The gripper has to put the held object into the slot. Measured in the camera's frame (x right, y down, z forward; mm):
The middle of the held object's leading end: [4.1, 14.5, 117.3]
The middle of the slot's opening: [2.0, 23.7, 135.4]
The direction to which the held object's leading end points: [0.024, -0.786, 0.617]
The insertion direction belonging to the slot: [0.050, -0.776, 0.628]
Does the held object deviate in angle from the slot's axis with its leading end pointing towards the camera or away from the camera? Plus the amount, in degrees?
Towards, 1°

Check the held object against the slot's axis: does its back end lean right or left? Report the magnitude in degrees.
Right, 1°

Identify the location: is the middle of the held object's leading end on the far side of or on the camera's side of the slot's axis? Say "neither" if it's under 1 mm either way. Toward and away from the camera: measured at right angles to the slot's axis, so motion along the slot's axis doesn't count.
Camera's side

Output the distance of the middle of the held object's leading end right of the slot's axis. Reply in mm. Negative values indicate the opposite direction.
2.3
